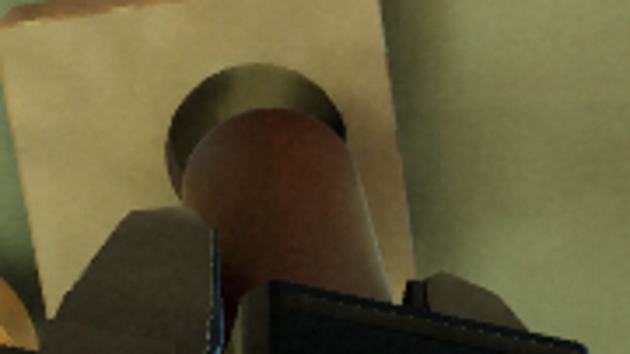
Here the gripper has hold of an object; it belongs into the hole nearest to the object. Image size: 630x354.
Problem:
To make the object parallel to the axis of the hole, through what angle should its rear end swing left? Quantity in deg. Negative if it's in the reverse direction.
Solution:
+2
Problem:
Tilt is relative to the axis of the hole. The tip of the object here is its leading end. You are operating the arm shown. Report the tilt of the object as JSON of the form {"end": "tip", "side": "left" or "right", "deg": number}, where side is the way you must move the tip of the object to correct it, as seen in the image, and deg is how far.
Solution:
{"end": "tip", "side": "right", "deg": 2}
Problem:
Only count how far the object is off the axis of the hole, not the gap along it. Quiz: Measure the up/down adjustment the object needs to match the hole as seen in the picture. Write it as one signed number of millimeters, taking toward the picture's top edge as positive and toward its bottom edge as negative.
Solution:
+4.4 mm
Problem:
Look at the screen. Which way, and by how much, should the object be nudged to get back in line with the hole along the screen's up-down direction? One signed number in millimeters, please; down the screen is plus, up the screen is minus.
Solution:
-4.4 mm
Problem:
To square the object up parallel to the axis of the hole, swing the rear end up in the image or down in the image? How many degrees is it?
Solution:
up, 5°
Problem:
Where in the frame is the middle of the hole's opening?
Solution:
(257, 154)
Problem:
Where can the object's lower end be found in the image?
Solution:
(270, 191)
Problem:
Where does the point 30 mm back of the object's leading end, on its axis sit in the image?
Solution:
(279, 269)
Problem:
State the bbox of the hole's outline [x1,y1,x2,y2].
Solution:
[165, 63, 349, 241]
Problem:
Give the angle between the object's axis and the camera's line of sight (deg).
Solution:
21°
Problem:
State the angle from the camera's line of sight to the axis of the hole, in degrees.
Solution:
14°
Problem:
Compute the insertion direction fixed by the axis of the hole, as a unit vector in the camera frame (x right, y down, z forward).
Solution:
[0.02, -0.22, 0.98]
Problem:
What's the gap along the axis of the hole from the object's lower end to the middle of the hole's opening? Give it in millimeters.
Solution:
Can't tell exactly when looking along the axis: roughly 0 to 16 mm. A side view would help.
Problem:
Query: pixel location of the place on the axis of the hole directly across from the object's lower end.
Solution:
(257, 162)
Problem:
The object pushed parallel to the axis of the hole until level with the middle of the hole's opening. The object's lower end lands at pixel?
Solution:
(270, 181)
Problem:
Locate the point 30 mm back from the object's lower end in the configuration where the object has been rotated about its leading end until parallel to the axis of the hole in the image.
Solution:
(270, 252)
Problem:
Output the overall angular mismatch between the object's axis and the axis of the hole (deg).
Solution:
5°
